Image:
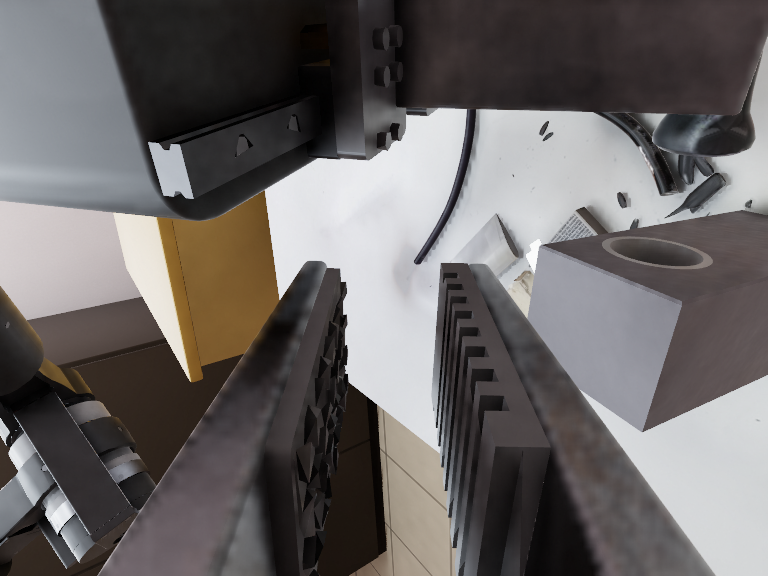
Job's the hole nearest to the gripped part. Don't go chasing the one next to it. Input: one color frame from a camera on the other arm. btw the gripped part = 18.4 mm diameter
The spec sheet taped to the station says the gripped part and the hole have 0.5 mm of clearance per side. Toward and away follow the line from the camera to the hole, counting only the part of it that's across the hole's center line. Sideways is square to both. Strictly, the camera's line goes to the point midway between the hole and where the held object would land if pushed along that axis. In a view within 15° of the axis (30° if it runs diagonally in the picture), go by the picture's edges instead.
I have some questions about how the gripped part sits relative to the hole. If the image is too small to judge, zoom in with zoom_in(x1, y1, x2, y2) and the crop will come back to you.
zoom_in(528, 80, 768, 320)
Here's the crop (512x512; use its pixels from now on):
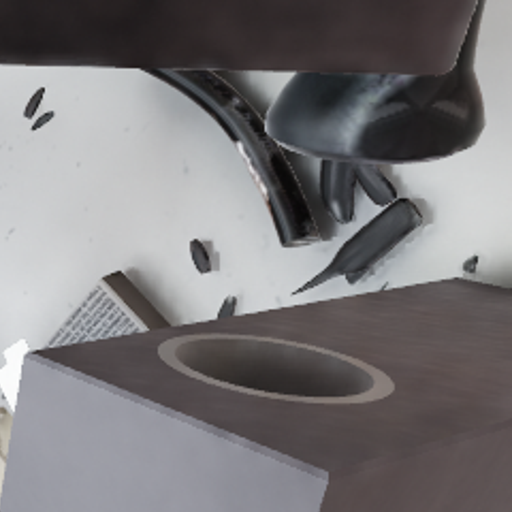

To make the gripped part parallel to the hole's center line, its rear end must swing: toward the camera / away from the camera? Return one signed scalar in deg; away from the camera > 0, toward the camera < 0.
8

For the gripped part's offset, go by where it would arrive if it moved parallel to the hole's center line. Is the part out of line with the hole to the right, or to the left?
right

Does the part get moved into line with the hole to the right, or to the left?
left

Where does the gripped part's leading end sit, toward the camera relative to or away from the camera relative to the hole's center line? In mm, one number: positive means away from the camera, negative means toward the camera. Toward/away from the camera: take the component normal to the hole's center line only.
3.1

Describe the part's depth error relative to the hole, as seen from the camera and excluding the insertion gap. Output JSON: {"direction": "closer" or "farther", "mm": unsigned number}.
{"direction": "farther", "mm": 3.1}

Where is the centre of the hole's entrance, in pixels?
[270, 365]

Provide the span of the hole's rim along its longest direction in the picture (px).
202

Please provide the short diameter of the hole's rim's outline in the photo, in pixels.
50

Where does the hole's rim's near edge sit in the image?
[262, 391]

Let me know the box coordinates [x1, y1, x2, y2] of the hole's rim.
[174, 338, 374, 397]

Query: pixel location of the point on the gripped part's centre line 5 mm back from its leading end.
[377, 95]

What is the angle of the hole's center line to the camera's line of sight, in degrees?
74

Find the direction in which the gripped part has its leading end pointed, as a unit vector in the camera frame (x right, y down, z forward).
[0.08, 0.86, 0.50]

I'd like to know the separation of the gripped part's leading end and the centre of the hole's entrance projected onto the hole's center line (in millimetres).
23.0

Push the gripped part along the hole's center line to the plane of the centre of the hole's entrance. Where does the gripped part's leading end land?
[301, 362]
